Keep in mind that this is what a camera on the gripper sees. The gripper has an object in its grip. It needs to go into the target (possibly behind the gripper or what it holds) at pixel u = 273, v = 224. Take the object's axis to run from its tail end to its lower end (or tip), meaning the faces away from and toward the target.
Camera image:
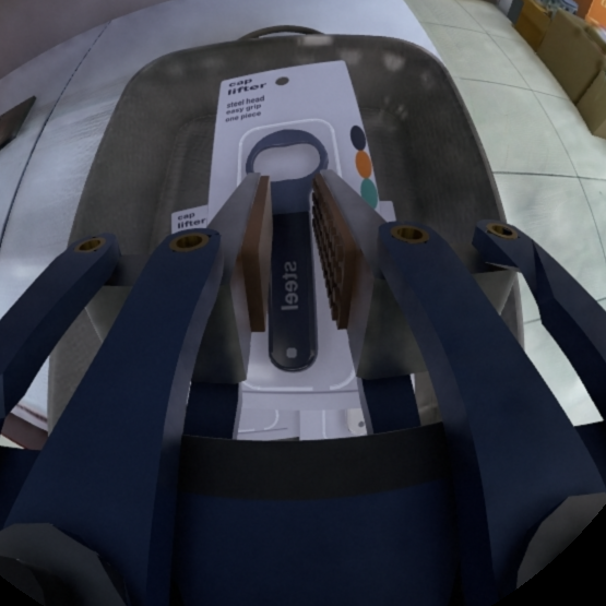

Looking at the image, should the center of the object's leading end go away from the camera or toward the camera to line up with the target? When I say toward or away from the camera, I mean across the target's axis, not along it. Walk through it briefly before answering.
Lower end at [289, 196], target at [273, 224]
Gap along the axis ≈ 15.1 mm
Pushed straight in, it lands at [291, 212]
Its miss has a component of 8.0 px away from the camera
Scale that way ≈ 2.04 px/mm
Offset = 8.0 / 2.04 = 3.9 mm
=> toward
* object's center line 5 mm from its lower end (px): [287, 190]
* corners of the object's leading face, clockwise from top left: [221, 82], [344, 61], [397, 404], [203, 403]
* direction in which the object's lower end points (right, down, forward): [0.24, 0.32, 0.92]
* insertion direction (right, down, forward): [0.13, 0.35, 0.93]
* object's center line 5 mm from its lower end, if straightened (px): [288, 190]
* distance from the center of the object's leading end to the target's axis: 9.8 mm
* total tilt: 6°
